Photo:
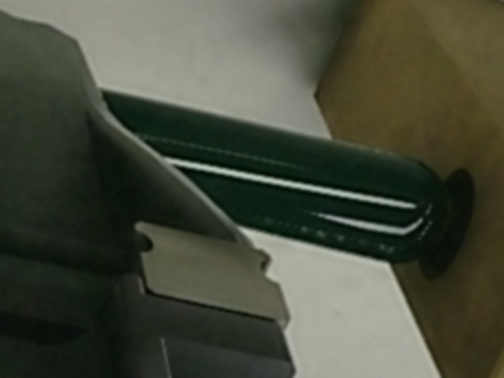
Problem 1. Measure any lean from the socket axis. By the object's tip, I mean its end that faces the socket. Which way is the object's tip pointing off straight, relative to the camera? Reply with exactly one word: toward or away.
away
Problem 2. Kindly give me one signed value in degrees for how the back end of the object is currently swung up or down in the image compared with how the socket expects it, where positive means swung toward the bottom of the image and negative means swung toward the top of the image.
+4°
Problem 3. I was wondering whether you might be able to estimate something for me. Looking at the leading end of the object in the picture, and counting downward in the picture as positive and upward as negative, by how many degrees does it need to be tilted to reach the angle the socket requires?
+4°
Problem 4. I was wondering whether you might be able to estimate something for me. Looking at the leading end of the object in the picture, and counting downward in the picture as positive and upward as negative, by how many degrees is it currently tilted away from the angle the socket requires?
-4°
